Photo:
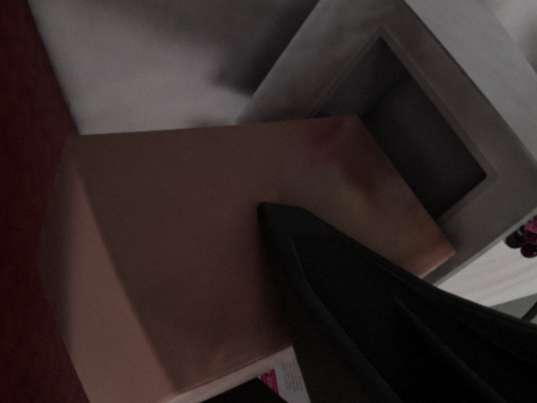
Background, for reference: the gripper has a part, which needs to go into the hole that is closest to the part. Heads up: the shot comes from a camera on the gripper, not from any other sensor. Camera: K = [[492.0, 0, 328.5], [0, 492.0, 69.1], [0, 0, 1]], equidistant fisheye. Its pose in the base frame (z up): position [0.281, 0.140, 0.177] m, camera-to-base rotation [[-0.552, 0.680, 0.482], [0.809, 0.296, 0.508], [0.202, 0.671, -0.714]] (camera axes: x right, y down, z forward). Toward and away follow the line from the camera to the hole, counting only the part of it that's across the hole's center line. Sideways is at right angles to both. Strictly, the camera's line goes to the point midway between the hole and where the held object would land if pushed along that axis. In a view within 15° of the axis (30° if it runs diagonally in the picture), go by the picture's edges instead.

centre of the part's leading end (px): (352, 230)
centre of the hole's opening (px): (372, 162)
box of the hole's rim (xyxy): [287, 35, 488, 277]
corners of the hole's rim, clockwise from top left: (380, 35), (488, 176), (362, 277), (287, 149)
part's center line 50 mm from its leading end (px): (240, 268)
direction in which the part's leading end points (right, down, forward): [0.66, 0.01, 0.75]
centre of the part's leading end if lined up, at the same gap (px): (370, 162)
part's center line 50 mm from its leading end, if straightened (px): (236, 263)
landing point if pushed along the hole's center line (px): (353, 229)

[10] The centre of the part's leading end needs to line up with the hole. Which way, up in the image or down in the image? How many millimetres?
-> up, 21.2 mm

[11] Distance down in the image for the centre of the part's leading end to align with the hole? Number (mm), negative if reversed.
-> -21.2

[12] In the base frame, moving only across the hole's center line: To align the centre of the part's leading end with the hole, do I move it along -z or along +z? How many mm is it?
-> -z, 12.8 mm

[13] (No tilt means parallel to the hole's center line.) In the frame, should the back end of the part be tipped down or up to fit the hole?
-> up

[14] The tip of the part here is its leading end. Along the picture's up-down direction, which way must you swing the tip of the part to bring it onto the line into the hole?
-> Downward

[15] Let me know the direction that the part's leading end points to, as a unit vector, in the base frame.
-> [0.01, 0.92, -0.39]

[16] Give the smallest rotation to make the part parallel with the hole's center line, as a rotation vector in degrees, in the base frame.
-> [2, 0, 0]

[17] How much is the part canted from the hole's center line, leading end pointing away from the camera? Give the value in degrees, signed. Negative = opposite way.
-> 1

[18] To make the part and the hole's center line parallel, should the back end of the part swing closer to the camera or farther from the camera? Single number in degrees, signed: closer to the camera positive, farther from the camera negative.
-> -1

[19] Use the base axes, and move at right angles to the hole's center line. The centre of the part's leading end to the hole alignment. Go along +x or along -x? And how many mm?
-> -x, 22.4 mm

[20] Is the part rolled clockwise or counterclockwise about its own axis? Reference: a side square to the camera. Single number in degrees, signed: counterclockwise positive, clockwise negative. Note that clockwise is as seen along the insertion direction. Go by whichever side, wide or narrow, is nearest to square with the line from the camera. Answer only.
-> 17

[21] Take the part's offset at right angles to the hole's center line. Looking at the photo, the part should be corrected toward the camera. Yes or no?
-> Yes

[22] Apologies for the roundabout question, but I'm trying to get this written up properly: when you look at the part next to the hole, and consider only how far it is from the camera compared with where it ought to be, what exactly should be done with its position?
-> Move it closer to the camera

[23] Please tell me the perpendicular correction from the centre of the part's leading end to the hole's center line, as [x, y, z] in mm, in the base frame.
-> [-22.4, -5.0, -12.8]
